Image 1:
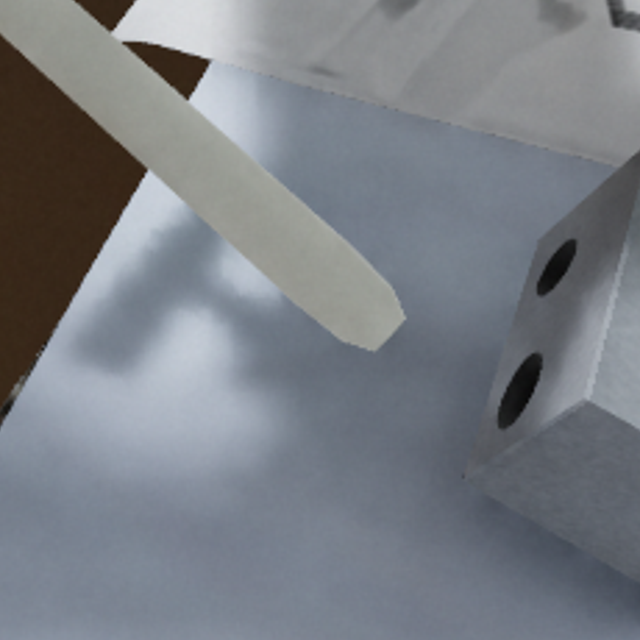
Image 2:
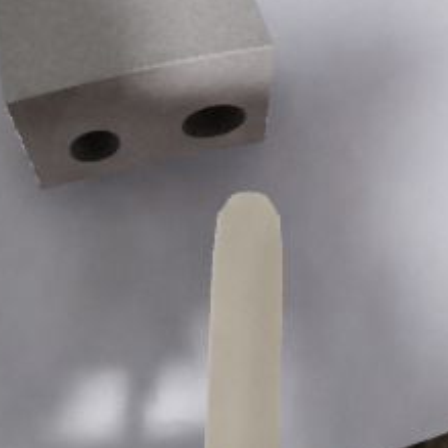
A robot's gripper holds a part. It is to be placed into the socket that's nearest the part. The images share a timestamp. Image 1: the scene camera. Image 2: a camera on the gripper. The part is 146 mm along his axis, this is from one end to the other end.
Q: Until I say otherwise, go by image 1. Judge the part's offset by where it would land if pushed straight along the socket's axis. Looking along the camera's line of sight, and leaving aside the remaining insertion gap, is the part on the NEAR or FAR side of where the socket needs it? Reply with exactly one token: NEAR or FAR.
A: NEAR
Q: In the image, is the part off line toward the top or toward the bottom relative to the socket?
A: Toward the bottom
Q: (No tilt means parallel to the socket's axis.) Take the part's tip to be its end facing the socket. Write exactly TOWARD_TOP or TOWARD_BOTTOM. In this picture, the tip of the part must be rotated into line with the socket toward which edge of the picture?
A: TOWARD_TOP
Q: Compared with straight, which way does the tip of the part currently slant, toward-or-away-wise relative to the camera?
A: Toward the camera
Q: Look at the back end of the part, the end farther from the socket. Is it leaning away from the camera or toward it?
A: Away
